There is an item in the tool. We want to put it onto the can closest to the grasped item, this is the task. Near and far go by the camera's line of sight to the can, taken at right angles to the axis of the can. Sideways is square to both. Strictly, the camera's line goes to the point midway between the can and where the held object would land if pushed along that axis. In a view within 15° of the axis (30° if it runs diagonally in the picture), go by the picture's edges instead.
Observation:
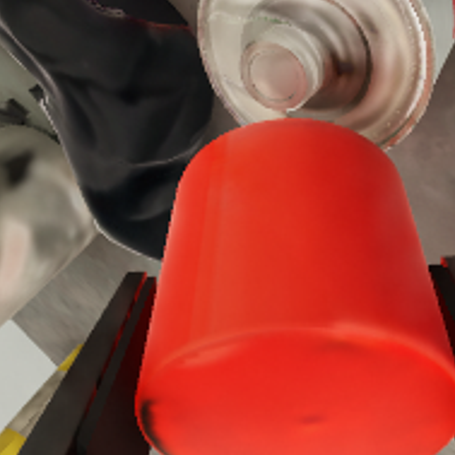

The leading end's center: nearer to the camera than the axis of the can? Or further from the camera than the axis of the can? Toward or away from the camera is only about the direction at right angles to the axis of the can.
further
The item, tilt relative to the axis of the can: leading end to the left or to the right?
left
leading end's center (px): x=290, y=213
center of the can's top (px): x=272, y=77
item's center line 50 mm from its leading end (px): x=298, y=419
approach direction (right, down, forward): [0.44, -0.50, 0.75]
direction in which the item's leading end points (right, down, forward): [0.01, -0.58, 0.81]
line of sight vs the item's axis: 44 degrees
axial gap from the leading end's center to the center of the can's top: 23 mm
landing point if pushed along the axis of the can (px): x=324, y=162
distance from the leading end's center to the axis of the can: 28 mm
